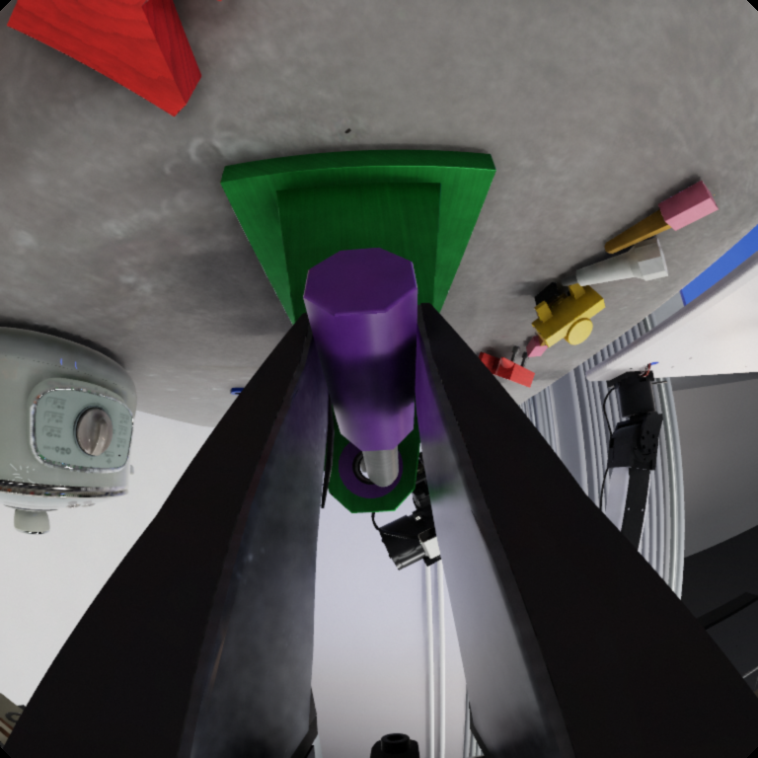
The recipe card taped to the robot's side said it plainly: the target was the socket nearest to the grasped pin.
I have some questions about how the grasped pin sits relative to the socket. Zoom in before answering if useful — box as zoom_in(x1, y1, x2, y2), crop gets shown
zoom_in(330, 410, 470, 550)
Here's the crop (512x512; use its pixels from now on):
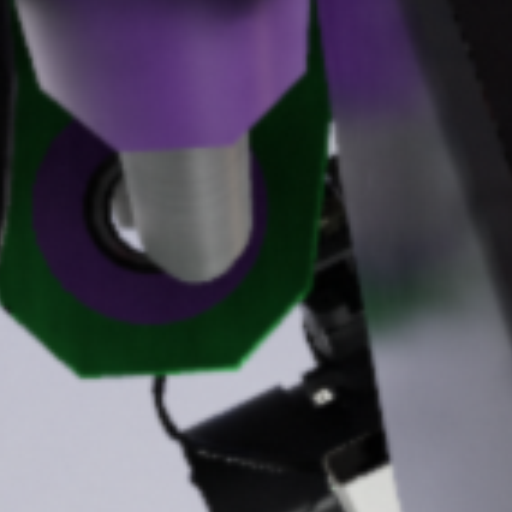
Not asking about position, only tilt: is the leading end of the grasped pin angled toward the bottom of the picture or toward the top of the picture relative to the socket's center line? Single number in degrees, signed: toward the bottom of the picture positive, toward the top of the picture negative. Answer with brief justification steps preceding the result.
Leading end at [196, 245]
30 mm back along its center line: [170, 27]
If it were straight, that would be at [202, 253]
The difference has a component of 230.2 px toward the top of the picture
At about 19.26 px/mm, that's 230.2 / 19.26 = 12.0 mm
Its back end leans asin(12.0 / 30) = 24° that way, so its leading end points toward the bottom of the picture
=> +24
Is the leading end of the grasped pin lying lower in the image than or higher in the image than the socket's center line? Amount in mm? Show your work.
Leading end at [196, 245], socket at [150, 207]
Gap along the axis ≈ 4.7 mm
Pushed straight in, it lands at [196, 245]
Its miss has a component of 37.0 px toward the bottom of the picture
Scale that way ≈ 13.02 px/mm
Offset = 37.0 / 13.02 = 2.8 mm
=> 2.8 mm lower
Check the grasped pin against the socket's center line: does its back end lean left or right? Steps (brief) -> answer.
Leading end at [196, 245]
30 mm back along its center line: [170, 27]
If it were straight, that would be at [202, 253]
The difference has a component of 32.4 px left
At about 19.42 px/mm, that's 32.4 / 19.42 = 1.7 mm
Its back end leans asin(1.7 / 30) = 3° that way, so its leading end points right
=> Left
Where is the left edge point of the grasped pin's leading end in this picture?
[151, 246]
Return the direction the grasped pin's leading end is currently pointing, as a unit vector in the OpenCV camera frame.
[0.06, 0.62, 0.78]
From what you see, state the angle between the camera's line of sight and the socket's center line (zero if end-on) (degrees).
2
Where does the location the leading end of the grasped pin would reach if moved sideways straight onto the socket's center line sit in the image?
[148, 207]
